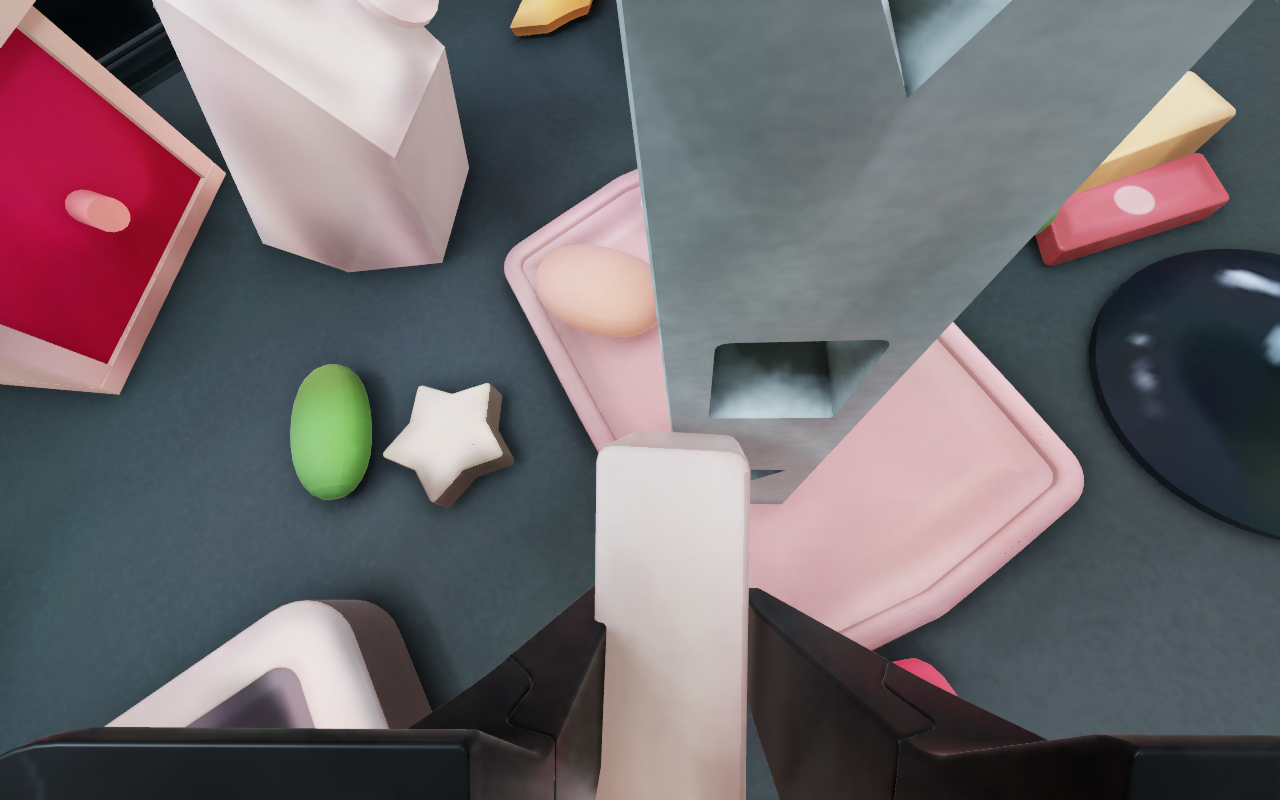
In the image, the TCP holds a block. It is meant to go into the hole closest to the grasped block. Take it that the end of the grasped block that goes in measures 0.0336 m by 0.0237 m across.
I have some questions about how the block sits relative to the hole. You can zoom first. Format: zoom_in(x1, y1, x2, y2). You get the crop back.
zoom_in(290, 90, 1000, 800)
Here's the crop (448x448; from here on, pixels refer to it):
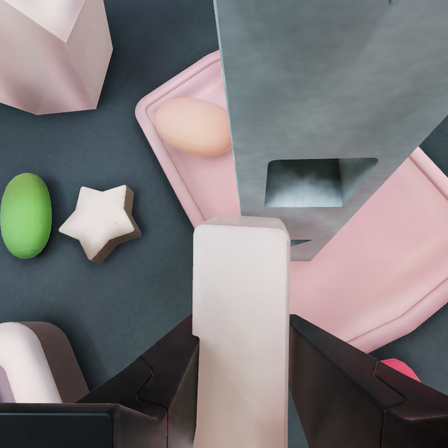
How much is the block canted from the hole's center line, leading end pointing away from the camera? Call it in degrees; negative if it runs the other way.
-22
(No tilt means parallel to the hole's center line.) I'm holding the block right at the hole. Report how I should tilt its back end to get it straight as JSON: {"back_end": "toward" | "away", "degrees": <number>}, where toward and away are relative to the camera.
{"back_end": "toward", "degrees": 22}
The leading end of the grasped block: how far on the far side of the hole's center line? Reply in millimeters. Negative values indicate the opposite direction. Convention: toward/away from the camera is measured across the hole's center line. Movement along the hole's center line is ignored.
3.4
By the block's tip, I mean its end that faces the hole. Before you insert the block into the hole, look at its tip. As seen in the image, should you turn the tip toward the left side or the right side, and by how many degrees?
The left side, 3 degrees
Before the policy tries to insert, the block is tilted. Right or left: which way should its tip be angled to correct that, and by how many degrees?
Left, 3 degrees
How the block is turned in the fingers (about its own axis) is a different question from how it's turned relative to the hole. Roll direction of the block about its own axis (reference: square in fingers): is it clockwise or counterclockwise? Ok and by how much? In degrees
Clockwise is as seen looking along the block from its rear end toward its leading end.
counterclockwise, 10°
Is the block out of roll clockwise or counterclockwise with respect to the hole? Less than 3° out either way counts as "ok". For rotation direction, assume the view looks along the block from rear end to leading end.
ok
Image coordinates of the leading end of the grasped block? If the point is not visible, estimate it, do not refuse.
[244, 219]
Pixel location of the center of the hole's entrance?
[311, 187]
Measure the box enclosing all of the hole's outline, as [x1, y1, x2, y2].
[264, 157, 381, 207]
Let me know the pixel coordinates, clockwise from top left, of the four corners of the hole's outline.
[268, 158], [381, 157], [342, 207], [264, 207]
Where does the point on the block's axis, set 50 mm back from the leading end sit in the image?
[240, 392]
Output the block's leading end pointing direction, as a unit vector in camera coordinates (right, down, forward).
[0.02, -1.00, -0.02]
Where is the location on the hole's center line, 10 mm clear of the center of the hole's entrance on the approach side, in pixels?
[313, 222]
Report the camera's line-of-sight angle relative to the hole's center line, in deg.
68°
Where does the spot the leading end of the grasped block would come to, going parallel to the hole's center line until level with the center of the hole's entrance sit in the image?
[245, 193]
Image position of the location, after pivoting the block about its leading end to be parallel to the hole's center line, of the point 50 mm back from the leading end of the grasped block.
[242, 426]
